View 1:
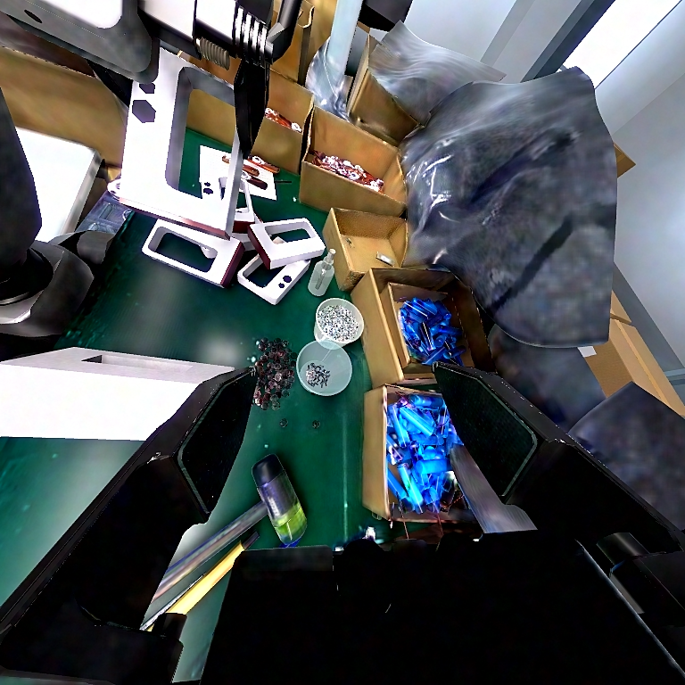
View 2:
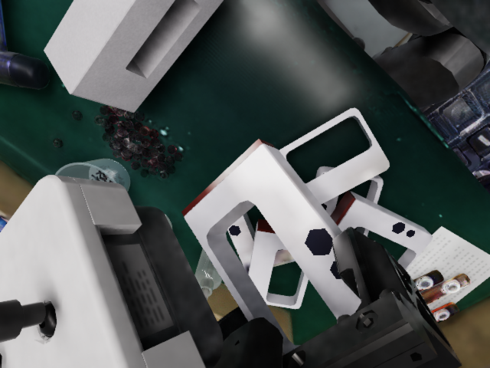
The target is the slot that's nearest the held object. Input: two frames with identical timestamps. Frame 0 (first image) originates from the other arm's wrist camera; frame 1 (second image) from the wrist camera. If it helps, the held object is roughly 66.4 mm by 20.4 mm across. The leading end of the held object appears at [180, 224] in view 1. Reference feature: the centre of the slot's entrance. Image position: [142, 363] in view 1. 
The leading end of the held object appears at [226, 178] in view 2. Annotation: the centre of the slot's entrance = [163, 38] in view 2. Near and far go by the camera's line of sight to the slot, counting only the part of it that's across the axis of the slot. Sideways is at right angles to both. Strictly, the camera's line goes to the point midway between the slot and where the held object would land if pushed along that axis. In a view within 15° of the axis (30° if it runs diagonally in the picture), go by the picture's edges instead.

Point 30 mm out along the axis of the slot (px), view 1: [147, 329]
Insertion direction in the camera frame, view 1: [-0.22, 0.97, 0.10]
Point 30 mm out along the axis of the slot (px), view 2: [184, 65]
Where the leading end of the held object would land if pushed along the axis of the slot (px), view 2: [132, 50]
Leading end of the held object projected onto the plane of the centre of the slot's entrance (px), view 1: [160, 371]
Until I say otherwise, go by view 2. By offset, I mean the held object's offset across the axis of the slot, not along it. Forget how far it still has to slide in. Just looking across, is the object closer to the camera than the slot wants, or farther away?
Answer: closer
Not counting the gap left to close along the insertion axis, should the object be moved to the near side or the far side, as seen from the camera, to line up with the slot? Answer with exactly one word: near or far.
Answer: far
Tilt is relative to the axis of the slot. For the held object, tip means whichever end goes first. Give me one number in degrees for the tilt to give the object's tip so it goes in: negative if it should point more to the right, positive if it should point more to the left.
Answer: +2°
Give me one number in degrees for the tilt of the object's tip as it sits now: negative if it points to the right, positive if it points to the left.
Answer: -2°
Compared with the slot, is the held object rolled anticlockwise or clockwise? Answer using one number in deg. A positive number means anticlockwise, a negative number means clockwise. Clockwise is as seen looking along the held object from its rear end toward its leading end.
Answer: 0
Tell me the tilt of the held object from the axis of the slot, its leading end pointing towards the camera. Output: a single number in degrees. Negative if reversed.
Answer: -3
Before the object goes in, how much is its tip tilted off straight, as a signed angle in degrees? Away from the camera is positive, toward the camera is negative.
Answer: +3°
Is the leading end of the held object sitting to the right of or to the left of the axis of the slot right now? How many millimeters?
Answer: 22.7 mm left
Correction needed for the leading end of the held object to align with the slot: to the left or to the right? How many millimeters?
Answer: 22.7 mm right
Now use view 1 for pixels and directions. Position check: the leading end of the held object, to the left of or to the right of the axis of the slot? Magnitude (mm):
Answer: 11.8 mm right
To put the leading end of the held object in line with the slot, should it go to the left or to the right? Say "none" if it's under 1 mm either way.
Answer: Left
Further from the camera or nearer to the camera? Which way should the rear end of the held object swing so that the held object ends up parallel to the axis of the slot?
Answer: Further
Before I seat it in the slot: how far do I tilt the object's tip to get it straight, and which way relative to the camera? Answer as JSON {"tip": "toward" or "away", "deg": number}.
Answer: {"tip": "toward", "deg": 4}
